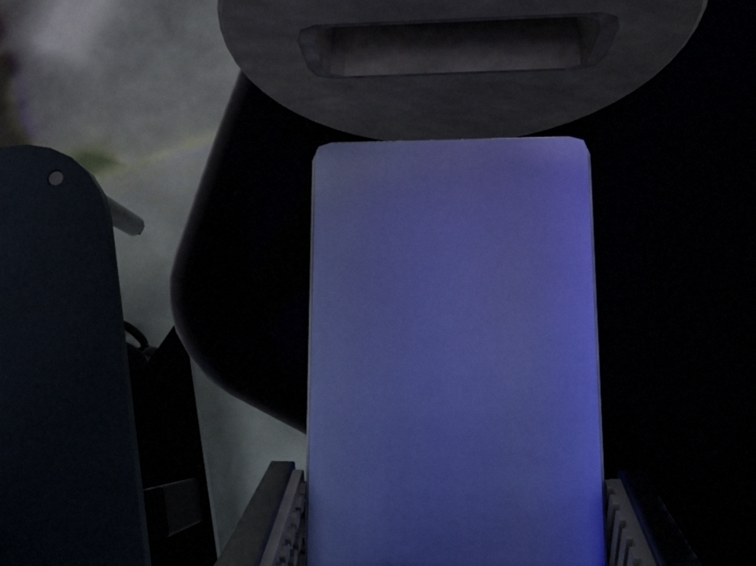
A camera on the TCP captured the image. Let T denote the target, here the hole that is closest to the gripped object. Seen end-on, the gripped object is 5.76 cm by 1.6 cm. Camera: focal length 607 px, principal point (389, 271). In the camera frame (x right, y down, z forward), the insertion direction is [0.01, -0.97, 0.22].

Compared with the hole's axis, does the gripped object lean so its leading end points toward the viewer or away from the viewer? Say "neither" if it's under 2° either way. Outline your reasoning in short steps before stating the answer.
If it were straight, the gripped object would be seen about 65° from end-on
It's seen about 71° from end-on
Its tail end leans 71 - 65 = 6° away from the viewer, so its leading end points toward the viewer
Final answer: Toward
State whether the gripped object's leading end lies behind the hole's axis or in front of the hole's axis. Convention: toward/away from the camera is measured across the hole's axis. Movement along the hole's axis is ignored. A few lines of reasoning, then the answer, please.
Leading end at (448, 145), hole at (454, 48)
Gap along the axis ≈ 21.9 mm
Pushed straight in, it lands at (446, 55)
Its miss has a component of 5.9 px away from the viewer
Scale that way ≈ 2.59 px/mm
Offset = 5.9 / 2.59 = 2.3 mm
Final answer: Behind
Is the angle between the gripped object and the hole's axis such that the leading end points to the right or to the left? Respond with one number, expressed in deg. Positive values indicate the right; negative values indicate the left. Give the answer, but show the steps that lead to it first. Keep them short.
Leading end at (448, 145)
50 mm back along its center line: (450, 381)
If it were straight, that would be at (452, 381)
The difference has a component of 1.7 px to the left
At about 5.01 px/mm, that's 1.7 / 5.01 = 0.3 mm
Its tail end leans asin(0.3 / 50) = 0° that way
Final answer: 0
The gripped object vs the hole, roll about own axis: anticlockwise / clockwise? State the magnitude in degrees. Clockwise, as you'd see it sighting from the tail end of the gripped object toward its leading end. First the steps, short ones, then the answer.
Across its leading end, its midline runs from (321, 148) to (579, 142)
Matched to the hole, that would run from (321, 148) to (579, 142)
So it's rolled about 0°
Final answer: 0°
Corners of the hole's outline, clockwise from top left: (309, 28), (607, 15), (585, 67), (325, 76)
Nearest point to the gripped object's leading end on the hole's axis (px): (456, 140)
